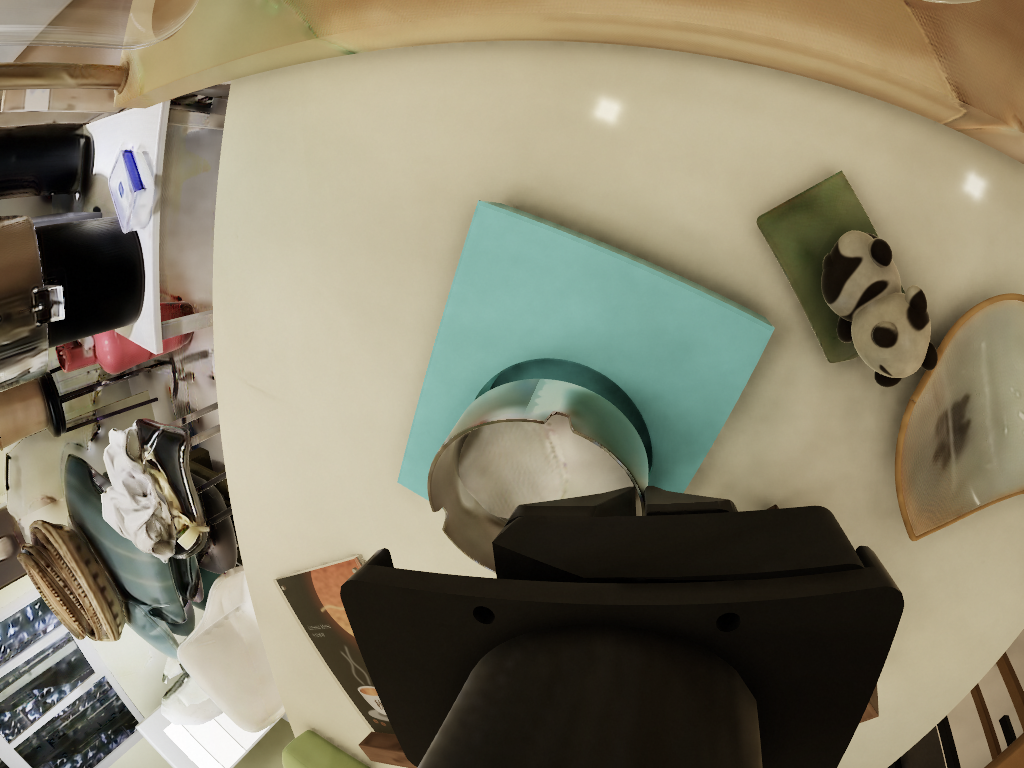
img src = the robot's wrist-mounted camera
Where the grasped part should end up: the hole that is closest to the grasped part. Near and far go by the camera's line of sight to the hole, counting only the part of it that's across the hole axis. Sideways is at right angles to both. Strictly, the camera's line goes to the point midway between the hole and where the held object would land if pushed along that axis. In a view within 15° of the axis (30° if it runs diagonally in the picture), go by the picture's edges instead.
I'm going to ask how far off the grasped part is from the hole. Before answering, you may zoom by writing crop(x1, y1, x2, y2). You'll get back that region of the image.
crop(390, 270, 720, 600)
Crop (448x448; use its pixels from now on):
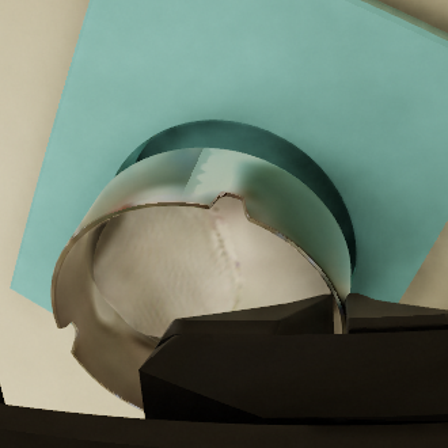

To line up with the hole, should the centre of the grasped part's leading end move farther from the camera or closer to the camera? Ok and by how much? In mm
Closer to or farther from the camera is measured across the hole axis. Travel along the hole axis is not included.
0.4 mm closer

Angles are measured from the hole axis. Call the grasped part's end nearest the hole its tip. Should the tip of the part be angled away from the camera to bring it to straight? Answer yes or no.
yes

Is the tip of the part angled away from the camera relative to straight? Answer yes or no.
no

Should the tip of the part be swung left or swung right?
It should be swung right.

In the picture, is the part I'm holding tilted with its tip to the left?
Yes

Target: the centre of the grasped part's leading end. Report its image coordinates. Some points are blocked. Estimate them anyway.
(214, 265)

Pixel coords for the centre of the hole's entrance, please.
(223, 249)

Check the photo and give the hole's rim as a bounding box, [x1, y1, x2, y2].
[102, 120, 356, 360]

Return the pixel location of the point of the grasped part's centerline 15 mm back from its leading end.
(204, 296)

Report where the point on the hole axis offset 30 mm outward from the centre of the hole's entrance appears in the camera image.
(192, 294)

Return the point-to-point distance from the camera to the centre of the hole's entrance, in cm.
20.7 cm

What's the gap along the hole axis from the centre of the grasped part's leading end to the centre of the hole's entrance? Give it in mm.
10.2 mm

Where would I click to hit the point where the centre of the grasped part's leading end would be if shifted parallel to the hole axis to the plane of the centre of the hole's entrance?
(224, 251)
